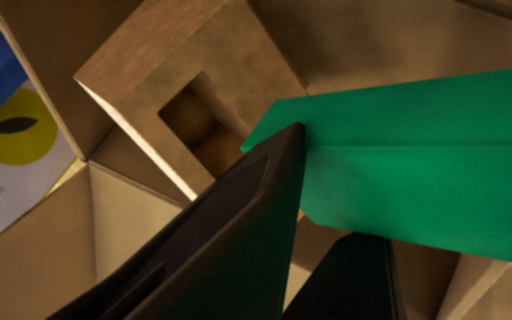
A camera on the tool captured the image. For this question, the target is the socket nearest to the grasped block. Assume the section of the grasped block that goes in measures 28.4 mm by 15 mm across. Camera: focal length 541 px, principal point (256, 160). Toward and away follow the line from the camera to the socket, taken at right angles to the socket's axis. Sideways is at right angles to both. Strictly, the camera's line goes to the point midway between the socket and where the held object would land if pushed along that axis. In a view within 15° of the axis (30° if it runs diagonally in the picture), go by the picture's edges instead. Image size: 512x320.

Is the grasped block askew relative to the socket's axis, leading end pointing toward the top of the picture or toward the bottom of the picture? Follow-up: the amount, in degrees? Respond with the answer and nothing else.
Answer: 15° down
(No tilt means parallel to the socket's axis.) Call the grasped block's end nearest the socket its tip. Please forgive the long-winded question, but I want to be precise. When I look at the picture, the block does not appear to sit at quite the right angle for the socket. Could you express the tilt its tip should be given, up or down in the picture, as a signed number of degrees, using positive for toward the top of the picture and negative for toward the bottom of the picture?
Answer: +15°
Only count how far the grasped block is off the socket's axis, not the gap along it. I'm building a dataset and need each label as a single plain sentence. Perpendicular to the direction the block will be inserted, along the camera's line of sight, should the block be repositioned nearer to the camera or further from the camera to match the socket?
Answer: It should be repositioned nearer to the camera.
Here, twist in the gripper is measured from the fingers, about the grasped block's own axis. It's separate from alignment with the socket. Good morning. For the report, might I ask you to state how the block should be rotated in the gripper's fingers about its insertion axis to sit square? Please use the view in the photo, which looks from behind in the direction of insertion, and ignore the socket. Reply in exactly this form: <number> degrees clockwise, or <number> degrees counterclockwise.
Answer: 3 degrees clockwise
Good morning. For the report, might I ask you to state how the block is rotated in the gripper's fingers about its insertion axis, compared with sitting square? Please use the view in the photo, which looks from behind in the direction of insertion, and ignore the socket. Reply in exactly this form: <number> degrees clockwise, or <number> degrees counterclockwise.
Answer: 3 degrees counterclockwise
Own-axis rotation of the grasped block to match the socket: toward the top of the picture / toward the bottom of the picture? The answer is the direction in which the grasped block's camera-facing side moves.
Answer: Up
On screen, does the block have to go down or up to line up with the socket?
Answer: Down
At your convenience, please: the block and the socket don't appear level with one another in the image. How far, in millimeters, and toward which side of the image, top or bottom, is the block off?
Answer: Toward the top, 2.7 mm
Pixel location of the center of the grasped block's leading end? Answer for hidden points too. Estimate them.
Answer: (295, 163)
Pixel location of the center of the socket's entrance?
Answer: (213, 130)
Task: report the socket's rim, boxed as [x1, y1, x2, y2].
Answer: [156, 69, 263, 187]
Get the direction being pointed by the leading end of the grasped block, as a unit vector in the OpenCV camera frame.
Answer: [-0.53, -0.02, 0.85]
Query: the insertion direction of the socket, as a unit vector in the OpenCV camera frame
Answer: [-0.48, -0.28, 0.83]
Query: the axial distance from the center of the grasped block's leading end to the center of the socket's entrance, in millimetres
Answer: 33.1
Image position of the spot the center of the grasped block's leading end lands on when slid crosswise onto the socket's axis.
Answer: (273, 165)
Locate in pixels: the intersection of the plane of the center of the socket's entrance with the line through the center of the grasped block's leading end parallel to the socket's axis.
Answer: (232, 130)
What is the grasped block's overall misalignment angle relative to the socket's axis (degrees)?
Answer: 15
